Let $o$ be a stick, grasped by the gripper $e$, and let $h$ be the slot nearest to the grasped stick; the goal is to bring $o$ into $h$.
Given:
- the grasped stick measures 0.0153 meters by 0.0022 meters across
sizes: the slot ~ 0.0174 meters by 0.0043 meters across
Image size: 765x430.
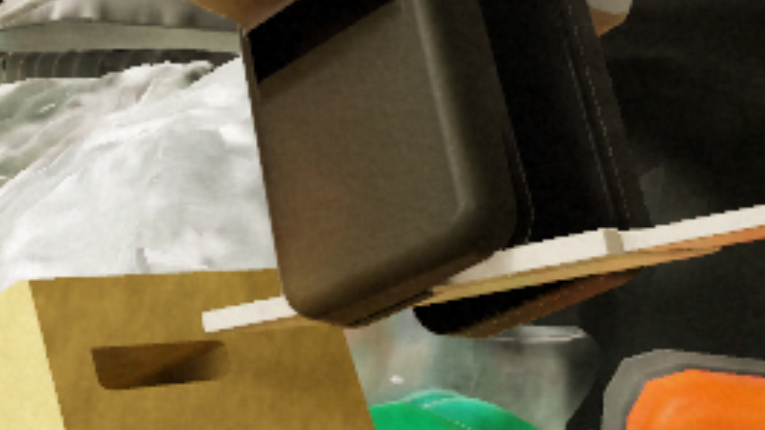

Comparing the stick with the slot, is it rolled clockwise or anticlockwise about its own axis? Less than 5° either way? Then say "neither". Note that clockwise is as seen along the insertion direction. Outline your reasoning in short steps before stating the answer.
Across its leading end, its midline runs from (259, 308) to (262, 330)
Matched to the slot, that would run from (259, 308) to (262, 330)
So it's rolled about 0°
So: neither
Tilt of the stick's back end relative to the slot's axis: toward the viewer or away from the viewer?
Toward
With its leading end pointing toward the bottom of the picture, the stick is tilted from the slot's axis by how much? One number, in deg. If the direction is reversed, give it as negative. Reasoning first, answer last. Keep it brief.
Leading end at (260, 319)
50 mm back along its center line: (748, 224)
If it were straight, that would be at (722, 95)
The difference has a component of 126.7 px toward the bottom of the picture
At about 14.42 px/mm, that's 126.7 / 14.42 = 8.8 mm
Its back end leans asin(8.8 / 50) = 10° that way, so its leading end points toward the top of the picture
So: -10
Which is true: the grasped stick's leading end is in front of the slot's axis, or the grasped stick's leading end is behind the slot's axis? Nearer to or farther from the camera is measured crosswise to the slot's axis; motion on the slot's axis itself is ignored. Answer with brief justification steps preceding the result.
Leading end at (260, 319), slot at (164, 363)
Gap along the axis ≈ 6.1 mm
Pushed straight in, it lands at (220, 339)
Its miss has a component of 60.3 px away from the viewer
Scale that way ≈ 7.15 px/mm
Offset = 60.3 / 7.15 = 8.4 mm
So: Behind
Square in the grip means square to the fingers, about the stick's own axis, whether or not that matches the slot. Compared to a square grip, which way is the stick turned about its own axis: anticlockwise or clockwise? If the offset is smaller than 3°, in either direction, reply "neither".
Anticlockwise
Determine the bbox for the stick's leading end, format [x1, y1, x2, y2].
[200, 303, 318, 336]
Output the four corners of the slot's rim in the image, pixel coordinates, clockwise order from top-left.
(89, 348), (223, 337), (234, 378), (101, 392)
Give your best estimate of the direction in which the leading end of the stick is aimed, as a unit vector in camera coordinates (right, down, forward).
[-0.55, 0.24, 0.80]
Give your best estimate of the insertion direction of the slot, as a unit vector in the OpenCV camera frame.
[-0.56, 0.42, 0.72]
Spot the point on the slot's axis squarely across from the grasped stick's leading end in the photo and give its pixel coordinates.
(205, 343)
